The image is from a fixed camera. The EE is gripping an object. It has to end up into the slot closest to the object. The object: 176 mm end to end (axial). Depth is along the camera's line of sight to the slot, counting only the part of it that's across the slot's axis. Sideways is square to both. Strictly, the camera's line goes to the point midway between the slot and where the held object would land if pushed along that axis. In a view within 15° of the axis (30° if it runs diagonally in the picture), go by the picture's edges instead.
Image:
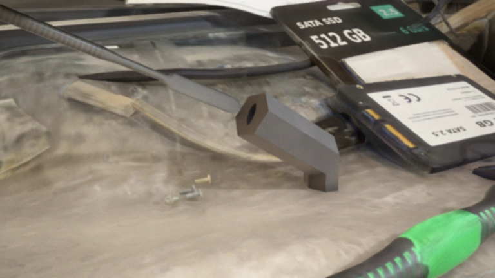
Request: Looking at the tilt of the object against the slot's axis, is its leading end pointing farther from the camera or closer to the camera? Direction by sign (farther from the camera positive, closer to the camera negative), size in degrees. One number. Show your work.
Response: Leading end at [240, 108]
50 mm back along its center line: [113, 57]
If it were straight, that would be at [123, 38]
The difference has a component of 1.0 px farther from the camera
At about 1.0 px/mm, that's 1.0 / 1.0 = 1.0 mm
Its back end leans asin(1.0 / 50) = 1° that way, so its leading end points closer to the camera
So: -1
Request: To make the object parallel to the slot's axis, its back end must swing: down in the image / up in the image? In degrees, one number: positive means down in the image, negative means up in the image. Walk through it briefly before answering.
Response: Leading end at [240, 108]
50 mm back along its center line: [113, 57]
If it were straight, that would be at [123, 38]
The difference has a component of 21.5 px down in the image
At about 3.21 px/mm, that's 21.5 / 3.21 = 6.7 mm
Its back end leans asin(6.7 / 50) = 8° that way, so its leading end points up in the image
So: -8
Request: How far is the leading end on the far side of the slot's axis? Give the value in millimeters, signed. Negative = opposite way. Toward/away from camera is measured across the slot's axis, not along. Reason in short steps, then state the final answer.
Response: Leading end at [240, 108], slot at [251, 114]
Gap along the axis ≈ 2.2 mm
Pushed straight in, it lands at [244, 111]
Its miss has a component of 7.1 px farther from the camera
Scale that way ≈ 1.5 px/mm
Offset = 7.1 / 1.5 = 4.7 mm
So: 4.7
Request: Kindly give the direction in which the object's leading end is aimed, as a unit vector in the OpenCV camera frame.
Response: [0.79, 0.29, 0.54]
